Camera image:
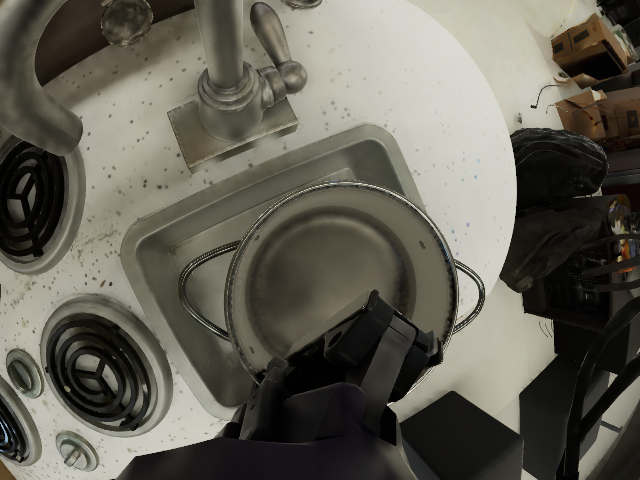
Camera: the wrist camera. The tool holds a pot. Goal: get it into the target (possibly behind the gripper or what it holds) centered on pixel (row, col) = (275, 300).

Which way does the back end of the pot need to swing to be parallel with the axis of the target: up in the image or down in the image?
Down
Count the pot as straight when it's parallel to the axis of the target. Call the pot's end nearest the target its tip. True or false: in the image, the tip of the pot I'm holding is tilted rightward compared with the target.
True
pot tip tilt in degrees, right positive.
5
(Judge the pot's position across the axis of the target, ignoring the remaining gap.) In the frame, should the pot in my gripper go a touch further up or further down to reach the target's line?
up
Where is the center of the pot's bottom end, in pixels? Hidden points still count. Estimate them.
(330, 292)
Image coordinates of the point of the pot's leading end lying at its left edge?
(256, 294)
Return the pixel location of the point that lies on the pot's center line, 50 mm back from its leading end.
(347, 302)
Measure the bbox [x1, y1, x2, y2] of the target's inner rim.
[130, 134, 443, 412]
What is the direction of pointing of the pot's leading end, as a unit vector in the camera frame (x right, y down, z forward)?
[-0.14, 0.07, 0.99]
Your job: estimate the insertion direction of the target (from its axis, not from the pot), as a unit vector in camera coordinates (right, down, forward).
[-0.24, -0.02, 0.97]
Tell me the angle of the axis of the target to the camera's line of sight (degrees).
13 degrees
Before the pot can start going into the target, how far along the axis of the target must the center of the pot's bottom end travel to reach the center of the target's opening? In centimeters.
Hard to tell when looking along the axis: probably 2.10 to 4.60 cm. A look from the side would settle it.
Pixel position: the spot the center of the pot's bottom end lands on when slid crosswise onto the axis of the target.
(308, 281)
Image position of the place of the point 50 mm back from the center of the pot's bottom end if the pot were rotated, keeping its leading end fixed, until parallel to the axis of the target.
(355, 309)
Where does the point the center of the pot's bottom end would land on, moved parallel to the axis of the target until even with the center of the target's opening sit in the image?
(321, 285)
